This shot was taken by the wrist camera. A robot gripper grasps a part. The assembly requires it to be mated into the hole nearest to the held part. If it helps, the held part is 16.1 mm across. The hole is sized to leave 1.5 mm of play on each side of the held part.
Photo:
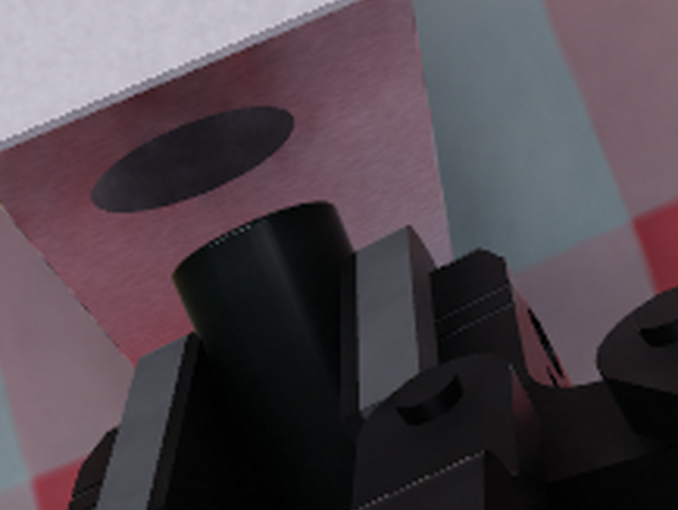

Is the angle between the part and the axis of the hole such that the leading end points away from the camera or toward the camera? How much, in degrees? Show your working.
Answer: Leading end at (253, 239)
20 mm back along its center line: (343, 449)
If it were straight, that would be at (337, 448)
The difference has a component of 3.5 px away from the camera
At about 2.25 px/mm, that's 3.5 / 2.25 = 1.6 mm
Its rear end leans asin(1.6 / 20) = 5° that way, so its leading end points toward the camera
Answer: 5° toward
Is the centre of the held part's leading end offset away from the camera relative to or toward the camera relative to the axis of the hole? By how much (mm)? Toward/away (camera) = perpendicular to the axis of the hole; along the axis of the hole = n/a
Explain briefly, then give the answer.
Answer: Leading end at (253, 239), hole at (193, 160)
Gap along the axis ≈ 6.2 mm
Pushed straight in, it lands at (228, 178)
Its miss has a component of 29.5 px away from the camera
Scale that way ≈ 3.59 px/mm
Offset = 29.5 / 3.59 = 8.2 mm
Answer: 8.2 mm away
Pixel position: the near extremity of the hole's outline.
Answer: (179, 126)
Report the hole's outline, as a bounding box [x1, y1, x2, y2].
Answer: [91, 106, 294, 212]
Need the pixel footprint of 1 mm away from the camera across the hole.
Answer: 3.7
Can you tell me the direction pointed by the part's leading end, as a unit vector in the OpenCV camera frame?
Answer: [-0.40, -0.85, 0.35]
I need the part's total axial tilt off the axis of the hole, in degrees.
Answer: 5
